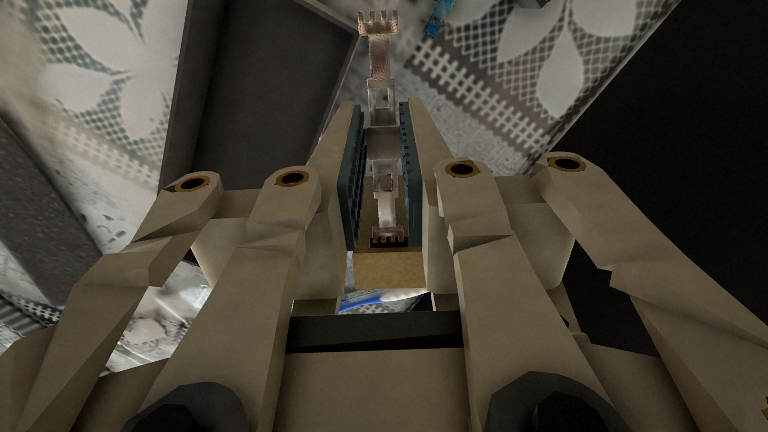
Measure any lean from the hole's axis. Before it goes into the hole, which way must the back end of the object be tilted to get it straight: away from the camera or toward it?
The back end must be tilted 6.4° toward the camera.
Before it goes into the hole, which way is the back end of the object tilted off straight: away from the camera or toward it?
The back end is tilted 6.4° away from the camera.
